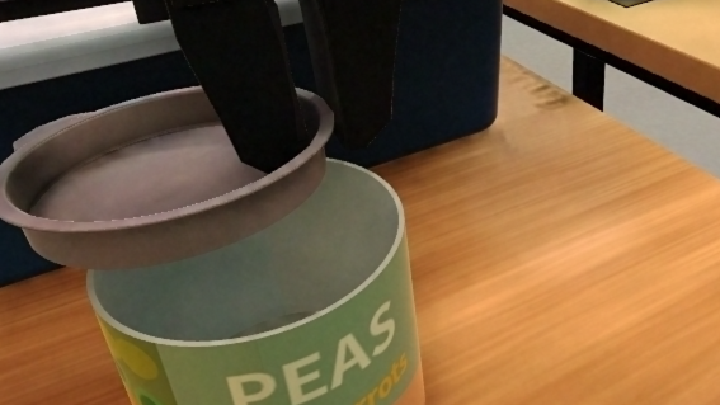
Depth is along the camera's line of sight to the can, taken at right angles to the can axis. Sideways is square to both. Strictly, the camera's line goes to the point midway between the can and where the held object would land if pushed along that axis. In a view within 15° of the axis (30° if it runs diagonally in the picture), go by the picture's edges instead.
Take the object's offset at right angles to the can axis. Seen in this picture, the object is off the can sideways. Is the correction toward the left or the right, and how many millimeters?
Toward the right, 10.4 mm
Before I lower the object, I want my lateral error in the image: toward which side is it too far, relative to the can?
The left.
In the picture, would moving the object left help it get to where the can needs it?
No
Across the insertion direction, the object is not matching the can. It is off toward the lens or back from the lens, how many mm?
Back from the lens, 13.3 mm.
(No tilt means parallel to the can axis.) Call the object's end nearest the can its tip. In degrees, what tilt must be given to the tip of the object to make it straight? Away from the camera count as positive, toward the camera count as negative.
+5°
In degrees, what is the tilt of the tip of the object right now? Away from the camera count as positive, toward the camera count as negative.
-5°
